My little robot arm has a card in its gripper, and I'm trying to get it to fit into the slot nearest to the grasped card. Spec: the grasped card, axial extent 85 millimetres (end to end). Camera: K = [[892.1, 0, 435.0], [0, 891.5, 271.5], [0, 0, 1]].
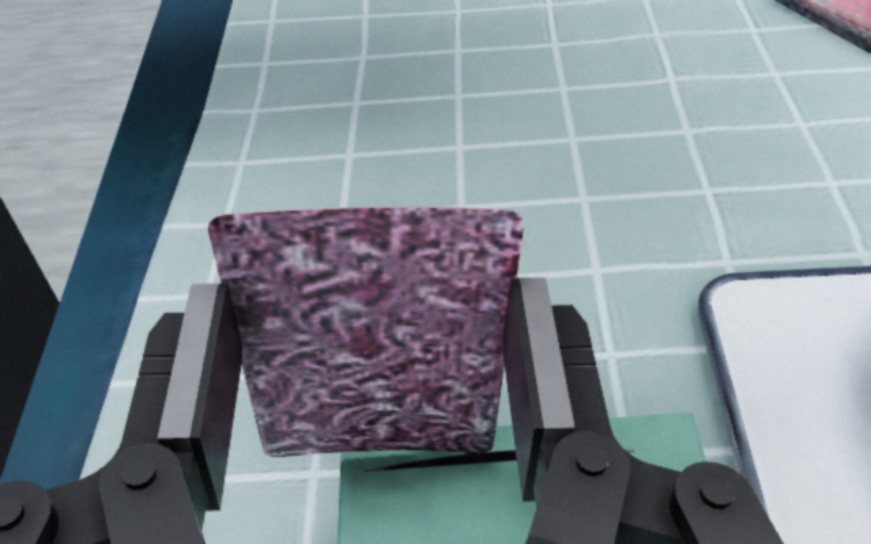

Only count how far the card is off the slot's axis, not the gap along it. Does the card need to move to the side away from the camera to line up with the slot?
No
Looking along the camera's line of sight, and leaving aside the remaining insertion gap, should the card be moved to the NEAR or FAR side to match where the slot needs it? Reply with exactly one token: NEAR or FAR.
NEAR
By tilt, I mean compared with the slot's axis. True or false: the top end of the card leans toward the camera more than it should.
True
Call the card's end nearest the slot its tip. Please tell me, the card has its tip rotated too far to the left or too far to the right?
Too far to the left.
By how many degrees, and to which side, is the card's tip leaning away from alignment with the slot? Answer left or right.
5 degrees, left
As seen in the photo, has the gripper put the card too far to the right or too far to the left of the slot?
It has put it too far to the left.
